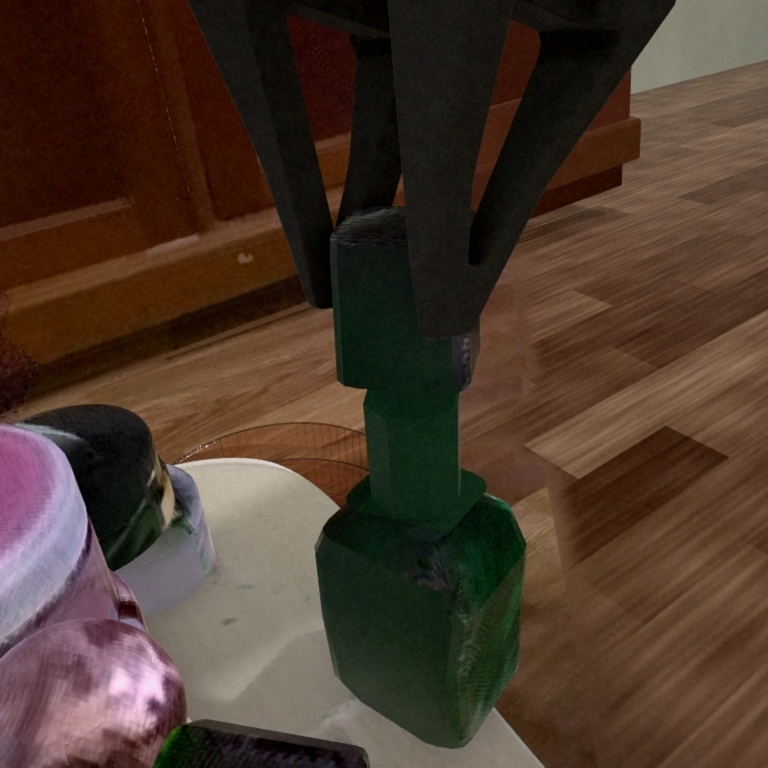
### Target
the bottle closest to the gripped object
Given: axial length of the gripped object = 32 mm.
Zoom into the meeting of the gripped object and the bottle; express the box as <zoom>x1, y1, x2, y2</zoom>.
<zoom>290, 230, 570, 510</zoom>
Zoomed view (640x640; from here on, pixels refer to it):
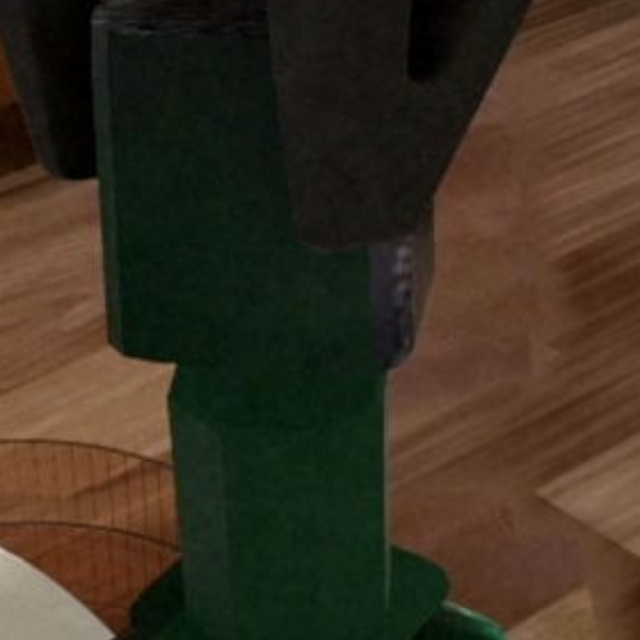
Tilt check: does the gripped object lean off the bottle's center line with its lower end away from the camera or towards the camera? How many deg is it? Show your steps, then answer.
If it were straight, the gripped object would be seen about 60° from end-on
It's seen about 61° from end-on
Its top leans 61 - 60 = 1° away from the camera, so its lower end points towards the camera
=> 1° towards
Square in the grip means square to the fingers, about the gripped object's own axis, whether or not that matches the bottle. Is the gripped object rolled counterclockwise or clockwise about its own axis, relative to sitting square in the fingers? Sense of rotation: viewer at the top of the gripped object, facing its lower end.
counterclockwise
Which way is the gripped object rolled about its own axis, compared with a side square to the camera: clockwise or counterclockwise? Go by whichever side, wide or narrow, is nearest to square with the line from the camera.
clockwise
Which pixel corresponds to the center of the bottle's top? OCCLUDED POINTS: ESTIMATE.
(278, 375)
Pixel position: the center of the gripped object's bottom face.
(275, 296)
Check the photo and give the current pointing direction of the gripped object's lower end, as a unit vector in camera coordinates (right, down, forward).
[0.06, 0.86, 0.51]
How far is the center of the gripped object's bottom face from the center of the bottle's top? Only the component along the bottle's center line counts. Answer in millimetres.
9.4 mm
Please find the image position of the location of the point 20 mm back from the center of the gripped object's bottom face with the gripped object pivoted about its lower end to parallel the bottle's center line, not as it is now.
(266, 113)
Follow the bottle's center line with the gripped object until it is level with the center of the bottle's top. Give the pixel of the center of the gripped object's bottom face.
(279, 375)
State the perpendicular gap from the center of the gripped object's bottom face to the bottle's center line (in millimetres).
0.1
